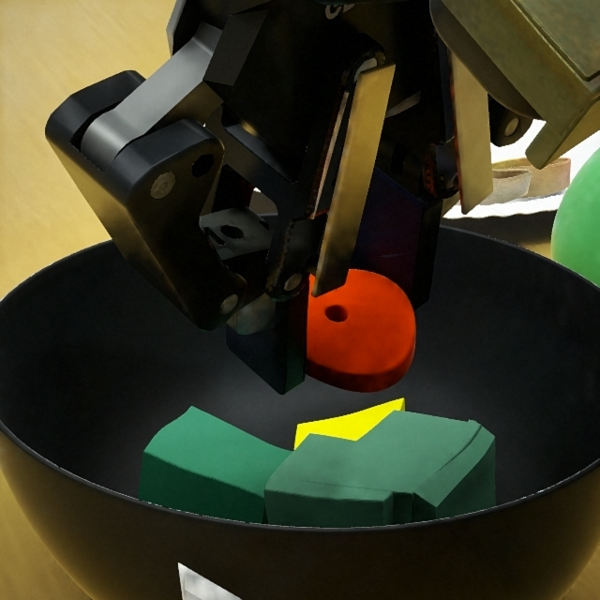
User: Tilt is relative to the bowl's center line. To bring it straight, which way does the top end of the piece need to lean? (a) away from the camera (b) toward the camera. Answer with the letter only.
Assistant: a
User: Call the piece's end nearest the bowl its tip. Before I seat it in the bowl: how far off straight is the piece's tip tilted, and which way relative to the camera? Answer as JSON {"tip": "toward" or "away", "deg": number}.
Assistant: {"tip": "away", "deg": 20}
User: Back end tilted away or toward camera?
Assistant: toward
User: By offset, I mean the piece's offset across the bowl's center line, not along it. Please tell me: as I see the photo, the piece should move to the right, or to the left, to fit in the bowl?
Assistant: To the left
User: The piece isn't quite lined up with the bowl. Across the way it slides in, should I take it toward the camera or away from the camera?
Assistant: away
